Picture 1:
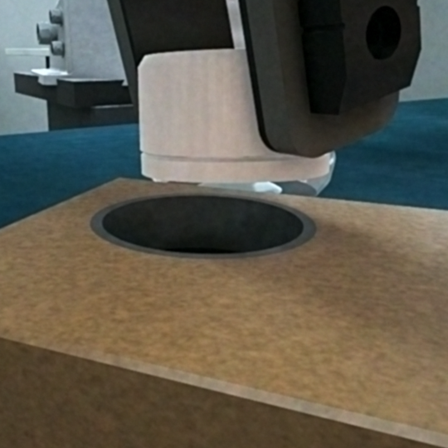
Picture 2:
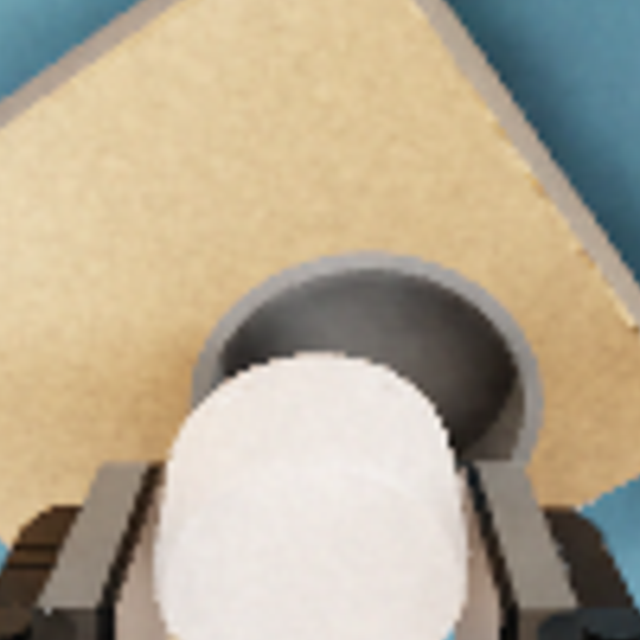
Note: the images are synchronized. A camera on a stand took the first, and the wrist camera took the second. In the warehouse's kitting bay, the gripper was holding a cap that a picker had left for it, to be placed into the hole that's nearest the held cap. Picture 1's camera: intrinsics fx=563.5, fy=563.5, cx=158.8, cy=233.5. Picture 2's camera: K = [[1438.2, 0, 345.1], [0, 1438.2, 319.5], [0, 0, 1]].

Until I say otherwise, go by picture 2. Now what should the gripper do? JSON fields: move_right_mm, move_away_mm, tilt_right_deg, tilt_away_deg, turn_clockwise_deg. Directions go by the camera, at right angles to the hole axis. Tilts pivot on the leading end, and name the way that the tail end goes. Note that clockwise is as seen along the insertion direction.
{"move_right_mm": 5.7, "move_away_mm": -3.0, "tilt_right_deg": -4, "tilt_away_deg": 0, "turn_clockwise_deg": 0}
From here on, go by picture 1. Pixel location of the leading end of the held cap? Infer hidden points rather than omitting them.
[233, 173]
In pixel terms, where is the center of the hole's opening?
[201, 220]
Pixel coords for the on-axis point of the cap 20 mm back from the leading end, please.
[234, 55]
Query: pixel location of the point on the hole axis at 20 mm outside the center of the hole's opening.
[203, 112]
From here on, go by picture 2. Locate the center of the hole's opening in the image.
[365, 409]
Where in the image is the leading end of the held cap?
[310, 473]
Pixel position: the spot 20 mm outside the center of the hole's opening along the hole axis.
[359, 509]
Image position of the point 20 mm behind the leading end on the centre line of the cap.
[310, 587]
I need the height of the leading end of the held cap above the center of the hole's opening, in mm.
9.9 mm
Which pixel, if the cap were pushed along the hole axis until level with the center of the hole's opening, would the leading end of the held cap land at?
[316, 426]
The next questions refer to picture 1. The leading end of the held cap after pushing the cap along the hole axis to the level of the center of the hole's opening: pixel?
[231, 226]
